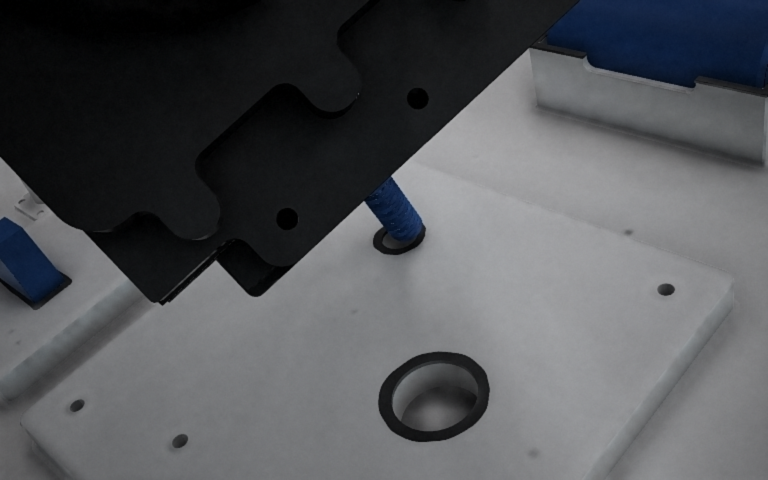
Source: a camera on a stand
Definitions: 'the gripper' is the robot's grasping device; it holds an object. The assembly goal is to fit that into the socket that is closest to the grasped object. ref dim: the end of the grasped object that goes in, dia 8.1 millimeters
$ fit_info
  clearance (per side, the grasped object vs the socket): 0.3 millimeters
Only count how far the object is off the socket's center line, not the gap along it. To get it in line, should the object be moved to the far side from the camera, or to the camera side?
To the far side from the camera, 2.2 mm.
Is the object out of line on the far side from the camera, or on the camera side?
On the camera side, 2.2 mm.
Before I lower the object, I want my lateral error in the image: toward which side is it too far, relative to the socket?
The right.
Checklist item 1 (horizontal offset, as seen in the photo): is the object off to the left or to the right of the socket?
Right
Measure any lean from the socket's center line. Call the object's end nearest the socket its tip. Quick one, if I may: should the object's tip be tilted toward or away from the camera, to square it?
Toward
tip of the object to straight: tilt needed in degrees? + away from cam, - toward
-8°
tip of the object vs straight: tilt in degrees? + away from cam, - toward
+8°
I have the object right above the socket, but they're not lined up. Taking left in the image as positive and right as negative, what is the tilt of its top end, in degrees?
14°
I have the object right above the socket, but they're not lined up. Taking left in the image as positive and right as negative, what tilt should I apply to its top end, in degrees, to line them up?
-14°
